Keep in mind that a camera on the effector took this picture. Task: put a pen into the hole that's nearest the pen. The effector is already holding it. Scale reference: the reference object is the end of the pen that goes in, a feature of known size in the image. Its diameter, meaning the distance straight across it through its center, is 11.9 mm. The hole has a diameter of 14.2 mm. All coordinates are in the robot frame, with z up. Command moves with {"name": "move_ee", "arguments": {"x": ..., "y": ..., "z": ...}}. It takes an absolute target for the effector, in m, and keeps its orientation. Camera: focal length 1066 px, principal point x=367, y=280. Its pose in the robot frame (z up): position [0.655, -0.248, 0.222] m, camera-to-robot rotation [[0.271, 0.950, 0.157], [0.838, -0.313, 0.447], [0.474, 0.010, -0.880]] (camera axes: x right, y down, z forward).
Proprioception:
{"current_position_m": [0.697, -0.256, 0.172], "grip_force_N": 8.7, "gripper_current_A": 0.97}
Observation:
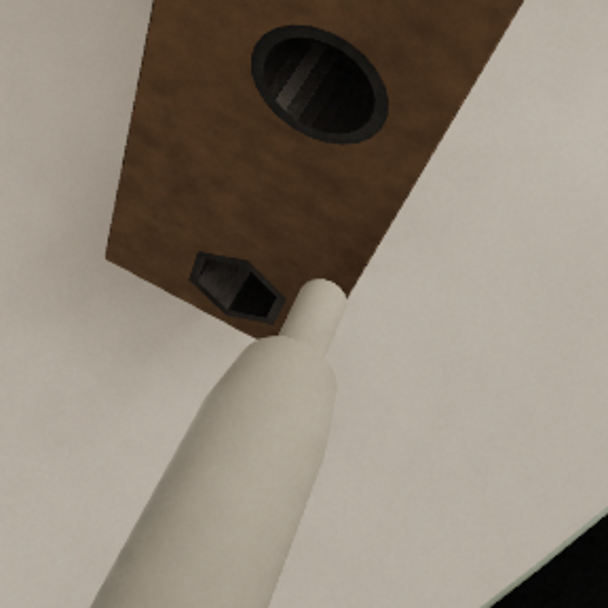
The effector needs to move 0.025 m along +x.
{"name": "move_ee", "arguments": {"x": 0.722, "y": -0.256, "z": 0.172}}
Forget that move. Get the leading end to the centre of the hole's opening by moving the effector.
{"name": "move_ee", "arguments": {"x": 0.675, "y": -0.243, "z": 0.160}}
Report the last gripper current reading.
0.97 A
